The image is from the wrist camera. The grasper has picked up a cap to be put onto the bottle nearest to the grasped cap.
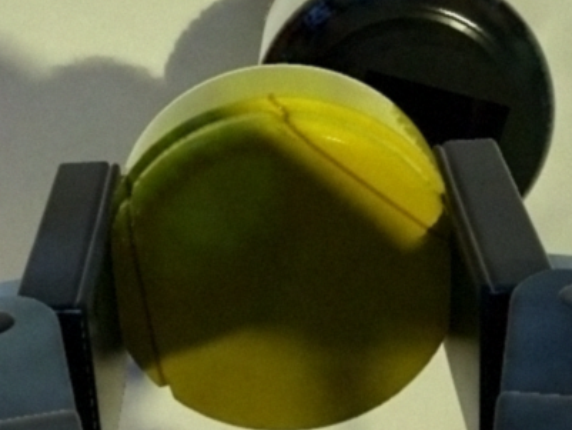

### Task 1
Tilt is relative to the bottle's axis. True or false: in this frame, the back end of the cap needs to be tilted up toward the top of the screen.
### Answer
True

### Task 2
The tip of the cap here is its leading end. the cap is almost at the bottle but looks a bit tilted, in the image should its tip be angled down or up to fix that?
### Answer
its tip should be angled down.

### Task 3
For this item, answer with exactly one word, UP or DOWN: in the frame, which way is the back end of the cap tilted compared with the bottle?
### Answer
DOWN

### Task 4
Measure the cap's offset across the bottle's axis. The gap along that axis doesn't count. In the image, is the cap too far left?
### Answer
Yes

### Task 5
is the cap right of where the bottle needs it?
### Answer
no

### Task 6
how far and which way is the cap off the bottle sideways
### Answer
19 mm left
